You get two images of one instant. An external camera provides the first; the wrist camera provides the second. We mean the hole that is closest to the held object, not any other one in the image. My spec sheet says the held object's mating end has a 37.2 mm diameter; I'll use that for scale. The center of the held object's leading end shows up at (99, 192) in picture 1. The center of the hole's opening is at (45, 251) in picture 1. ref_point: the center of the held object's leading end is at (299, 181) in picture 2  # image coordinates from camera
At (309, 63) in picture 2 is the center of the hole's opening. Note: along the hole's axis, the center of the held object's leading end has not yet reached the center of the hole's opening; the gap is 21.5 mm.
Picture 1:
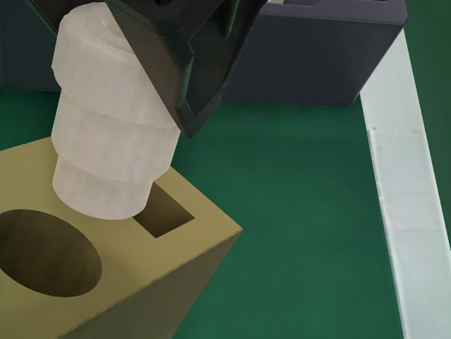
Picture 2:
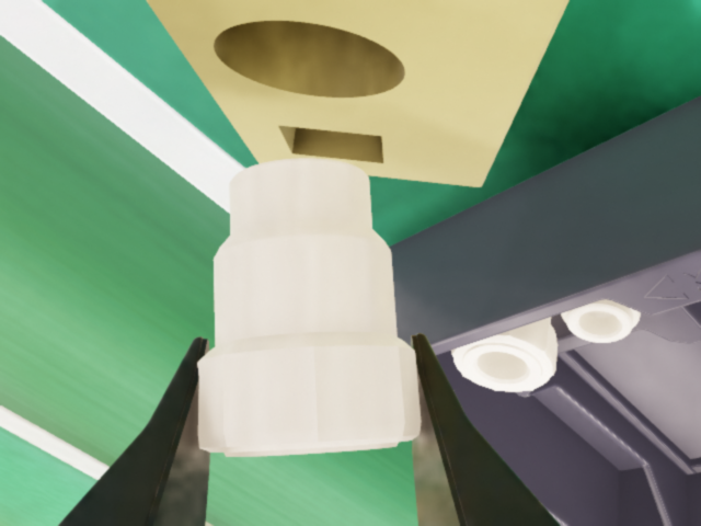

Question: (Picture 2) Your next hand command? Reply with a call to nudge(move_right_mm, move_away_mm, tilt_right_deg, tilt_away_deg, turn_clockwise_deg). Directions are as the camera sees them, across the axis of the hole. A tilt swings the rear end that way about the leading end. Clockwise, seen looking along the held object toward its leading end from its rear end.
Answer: nudge(-1.2, -12.8, -10, 6, 0)
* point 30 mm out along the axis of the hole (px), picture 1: (83, 180)
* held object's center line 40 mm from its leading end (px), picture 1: (129, 80)
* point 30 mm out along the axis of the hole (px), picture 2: (289, 208)
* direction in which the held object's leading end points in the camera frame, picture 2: [-0.06, -0.98, 0.21]
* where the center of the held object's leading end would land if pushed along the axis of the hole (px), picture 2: (312, 85)
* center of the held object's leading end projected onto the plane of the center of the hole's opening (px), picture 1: (72, 241)
